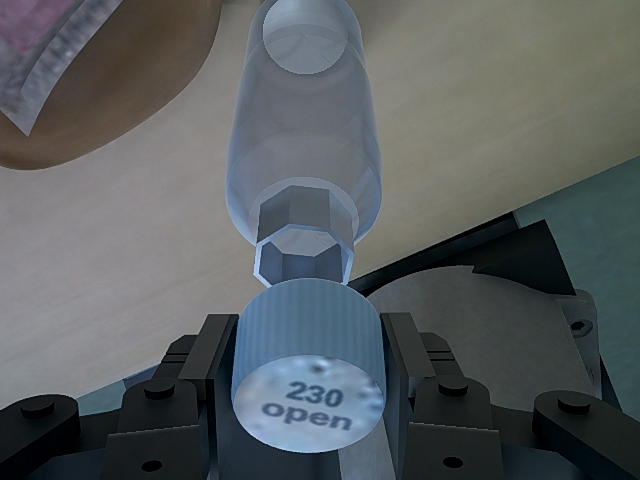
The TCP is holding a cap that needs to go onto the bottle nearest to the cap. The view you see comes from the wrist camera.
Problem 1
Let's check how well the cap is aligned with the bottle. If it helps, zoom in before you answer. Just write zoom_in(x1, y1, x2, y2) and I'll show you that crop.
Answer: zoom_in(110, 80, 490, 460)
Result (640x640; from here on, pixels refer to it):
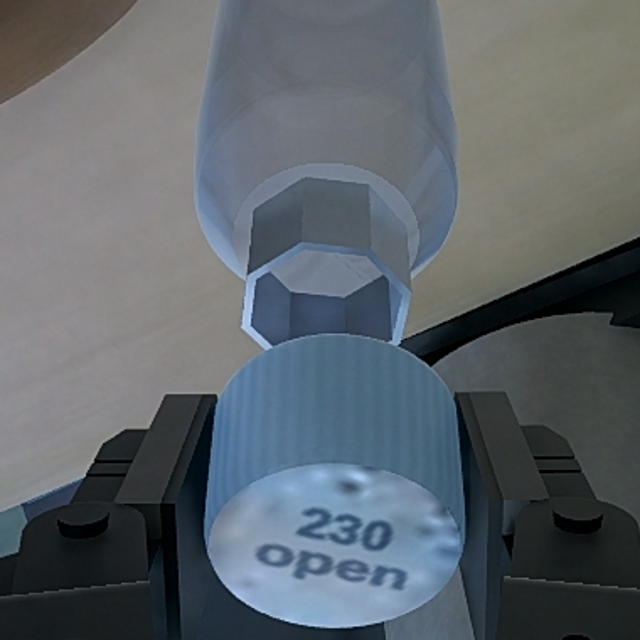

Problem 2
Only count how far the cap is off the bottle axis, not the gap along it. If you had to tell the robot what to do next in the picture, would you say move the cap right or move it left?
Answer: I'd say move it left.

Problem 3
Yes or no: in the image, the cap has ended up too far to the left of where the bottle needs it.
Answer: No

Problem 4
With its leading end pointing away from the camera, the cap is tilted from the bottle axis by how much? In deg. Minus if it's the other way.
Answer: 1.1

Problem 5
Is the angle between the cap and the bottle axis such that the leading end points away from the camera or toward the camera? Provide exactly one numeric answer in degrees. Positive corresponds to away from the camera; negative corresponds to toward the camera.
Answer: 1.1

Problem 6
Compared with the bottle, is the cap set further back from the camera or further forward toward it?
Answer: Further forward
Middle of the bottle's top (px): (325, 310)
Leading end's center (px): (336, 423)
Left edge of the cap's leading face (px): (214, 422)
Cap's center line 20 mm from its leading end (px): (335, 536)
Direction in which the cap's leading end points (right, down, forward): [0.00, -0.60, 0.80]
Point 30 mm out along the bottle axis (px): (324, 446)
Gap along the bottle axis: 30.4 mm
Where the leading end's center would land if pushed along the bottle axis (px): (335, 286)
